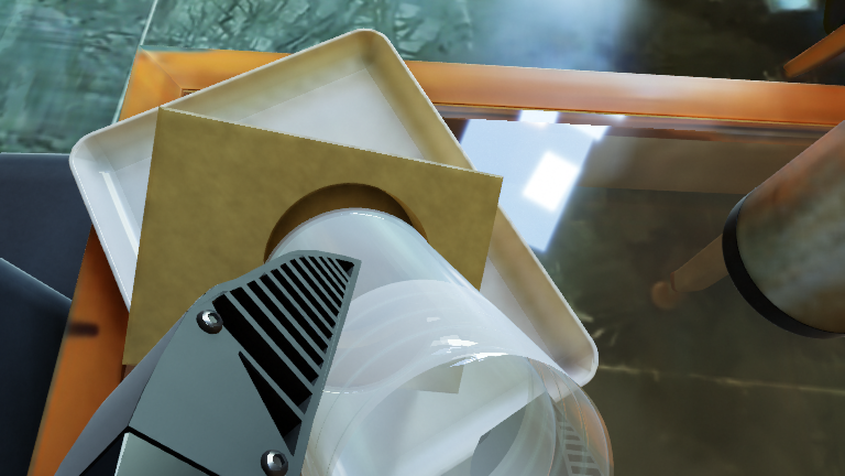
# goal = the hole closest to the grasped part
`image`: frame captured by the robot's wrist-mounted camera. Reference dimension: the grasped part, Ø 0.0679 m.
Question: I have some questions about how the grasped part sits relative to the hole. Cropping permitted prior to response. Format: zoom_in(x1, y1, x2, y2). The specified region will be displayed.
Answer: zoom_in(190, 16, 650, 476)
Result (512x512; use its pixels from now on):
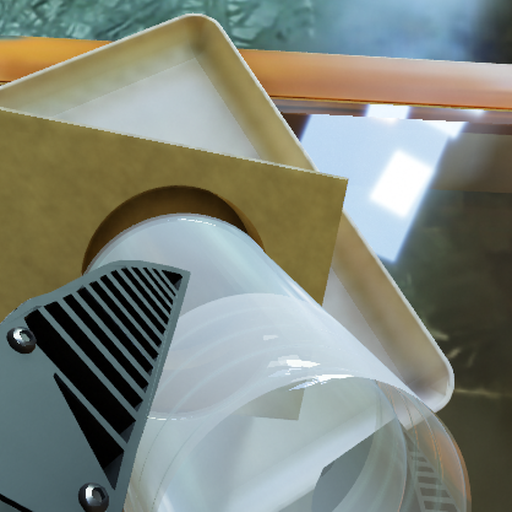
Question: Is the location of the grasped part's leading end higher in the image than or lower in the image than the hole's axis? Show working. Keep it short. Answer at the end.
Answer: Leading end at (181, 318), hole at (178, 279)
Gap along the axis ≈ 31.8 mm
Pushed straight in, it lands at (169, 295)
Its miss has a component of 15.4 px down in the image
Scale that way ≈ 2.66 px/mm
Offset = 15.4 / 2.66 = 5.8 mm
Final answer: lower
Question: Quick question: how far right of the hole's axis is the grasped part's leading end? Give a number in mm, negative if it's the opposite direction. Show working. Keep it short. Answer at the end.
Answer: Leading end at (181, 318), hole at (178, 279)
Gap along the axis ≈ 31.8 mm
Pushed straight in, it lands at (169, 295)
Its miss has a component of 8.8 px left
Scale that way ≈ 2.73 px/mm
Offset = 8.8 / 2.73 = 3.2 mm
Final answer: -3.2
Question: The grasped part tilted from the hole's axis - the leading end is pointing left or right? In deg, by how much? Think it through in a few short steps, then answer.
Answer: Leading end at (181, 318)
50 mm back along its center line: (214, 370)
If it were straight, that would be at (210, 371)
The difference has a component of 3.8 px right
At about 4.0 px/mm, that's 3.8 / 4.0 = 1.0 mm
Its rear end leans asin(1.0 / 50) = 1° that way, so its leading end points left
Final answer: 1° left
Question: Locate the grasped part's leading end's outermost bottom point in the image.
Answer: (183, 418)
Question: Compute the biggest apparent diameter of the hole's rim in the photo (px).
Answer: 189
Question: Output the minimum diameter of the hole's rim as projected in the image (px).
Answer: 181
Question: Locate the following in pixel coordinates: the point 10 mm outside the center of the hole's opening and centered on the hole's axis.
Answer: (181, 285)
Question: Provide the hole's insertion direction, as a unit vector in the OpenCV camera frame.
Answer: [-0.25, -0.16, 0.95]
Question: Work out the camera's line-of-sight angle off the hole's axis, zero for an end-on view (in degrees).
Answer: 14
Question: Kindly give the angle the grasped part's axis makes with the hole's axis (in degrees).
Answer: 1
